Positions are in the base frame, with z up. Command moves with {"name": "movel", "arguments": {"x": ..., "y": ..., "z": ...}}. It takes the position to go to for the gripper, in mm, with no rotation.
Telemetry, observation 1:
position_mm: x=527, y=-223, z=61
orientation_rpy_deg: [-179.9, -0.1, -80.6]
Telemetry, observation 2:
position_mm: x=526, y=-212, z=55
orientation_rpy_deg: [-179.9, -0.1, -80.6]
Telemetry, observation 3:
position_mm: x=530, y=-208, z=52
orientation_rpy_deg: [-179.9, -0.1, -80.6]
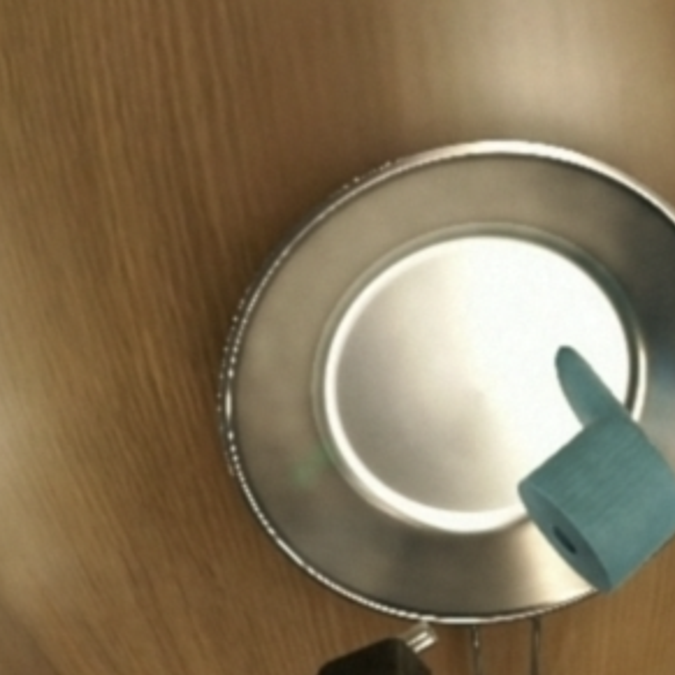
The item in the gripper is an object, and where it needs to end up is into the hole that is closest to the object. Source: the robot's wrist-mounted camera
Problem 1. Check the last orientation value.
[-179.9, -0.1, -80.6]

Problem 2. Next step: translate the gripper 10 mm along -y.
{"name": "movel", "arguments": {"x": 530, "y": -218, "z": 52}}
